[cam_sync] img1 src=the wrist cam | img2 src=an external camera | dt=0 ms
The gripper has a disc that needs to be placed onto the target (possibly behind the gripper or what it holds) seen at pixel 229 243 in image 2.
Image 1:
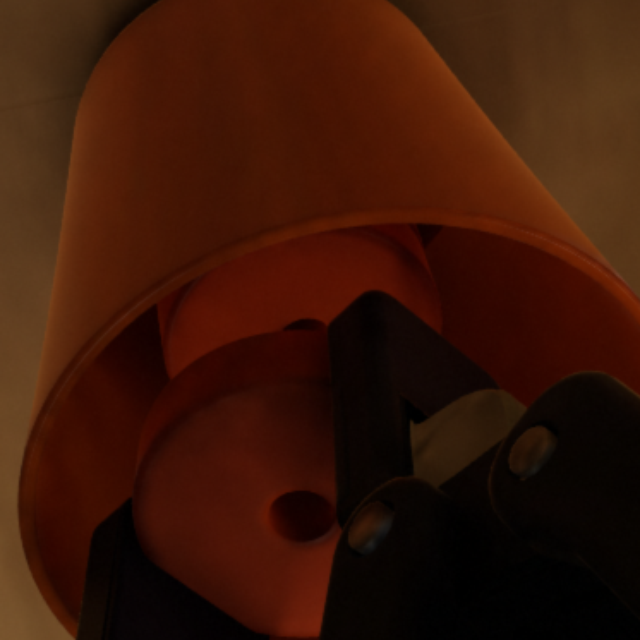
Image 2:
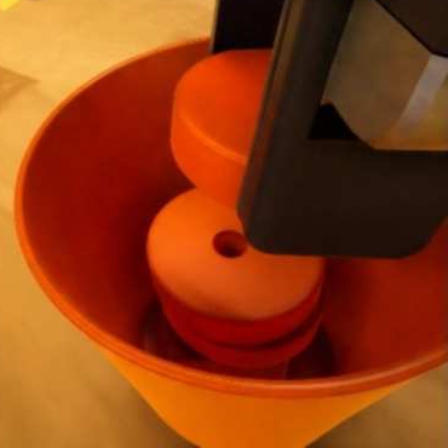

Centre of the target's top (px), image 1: (305, 341)
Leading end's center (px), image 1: (301, 460)
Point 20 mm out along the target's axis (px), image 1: (331, 442)
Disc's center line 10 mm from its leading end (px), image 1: (300, 516)
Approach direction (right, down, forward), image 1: [-0.17, -0.57, 0.80]
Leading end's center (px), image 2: (280, 147)
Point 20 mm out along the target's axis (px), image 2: (229, 183)
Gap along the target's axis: 29.6 mm
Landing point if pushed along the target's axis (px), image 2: (270, 245)
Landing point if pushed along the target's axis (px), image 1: (265, 305)

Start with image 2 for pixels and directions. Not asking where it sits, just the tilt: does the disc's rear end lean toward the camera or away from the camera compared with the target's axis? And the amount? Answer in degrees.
5° away

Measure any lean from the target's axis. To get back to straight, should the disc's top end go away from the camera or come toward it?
Toward

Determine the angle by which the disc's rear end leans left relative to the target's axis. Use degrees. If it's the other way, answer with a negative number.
-8

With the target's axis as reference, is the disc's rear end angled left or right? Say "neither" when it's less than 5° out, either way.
Right

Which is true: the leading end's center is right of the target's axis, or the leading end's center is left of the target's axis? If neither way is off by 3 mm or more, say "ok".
Right

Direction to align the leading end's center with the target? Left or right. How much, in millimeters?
8.2 mm left

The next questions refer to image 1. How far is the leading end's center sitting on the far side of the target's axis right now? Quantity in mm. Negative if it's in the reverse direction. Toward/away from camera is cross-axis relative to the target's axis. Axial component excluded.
-7.2

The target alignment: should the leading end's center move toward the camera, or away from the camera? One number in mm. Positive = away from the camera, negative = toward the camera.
7.2
